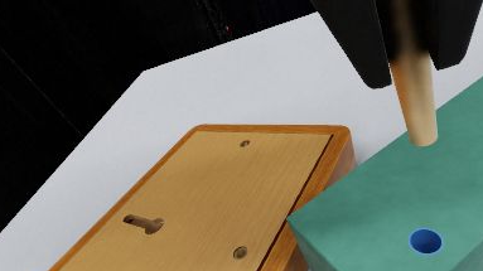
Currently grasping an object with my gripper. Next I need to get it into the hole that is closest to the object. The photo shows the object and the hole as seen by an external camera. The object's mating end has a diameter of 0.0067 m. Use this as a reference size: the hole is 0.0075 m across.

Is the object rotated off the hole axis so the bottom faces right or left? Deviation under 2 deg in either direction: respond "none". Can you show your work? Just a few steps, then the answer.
Bottom at (423, 137)
20 mm back along its center line: (406, 41)
If it were straight, that would be at (423, 34)
The difference has a component of 17.4 px left
At about 7.15 px/mm, that's 17.4 / 7.15 = 2.4 mm
Its back end leans asin(2.4 / 20) = 7° that way, so its bottom points right
So: Right
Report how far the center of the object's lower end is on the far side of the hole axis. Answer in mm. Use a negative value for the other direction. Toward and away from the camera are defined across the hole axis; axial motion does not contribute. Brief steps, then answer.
Bottom at (423, 137), hole at (425, 241)
Gap along the axis ≈ 32.2 mm
Pushed straight in, it lands at (423, 233)
Its miss has a component of 7.0 px away from the camera
Scale that way ≈ 3.15 px/mm
Offset = 7.0 / 3.15 = 2.2 mm
So: 2.2
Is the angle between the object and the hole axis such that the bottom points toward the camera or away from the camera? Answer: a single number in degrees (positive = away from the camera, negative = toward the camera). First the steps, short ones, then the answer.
If it were straight, the object would be seen about 52° from end-on
It's seen about 49° from end-on
Its back end leans 52 - 49 = 3° toward the camera, so its bottom points away from the camera
So: 3
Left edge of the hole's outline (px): (410, 239)
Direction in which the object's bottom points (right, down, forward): [0.42, 0.65, 0.63]
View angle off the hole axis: 34 deg
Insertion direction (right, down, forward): [0.30, 0.70, 0.65]
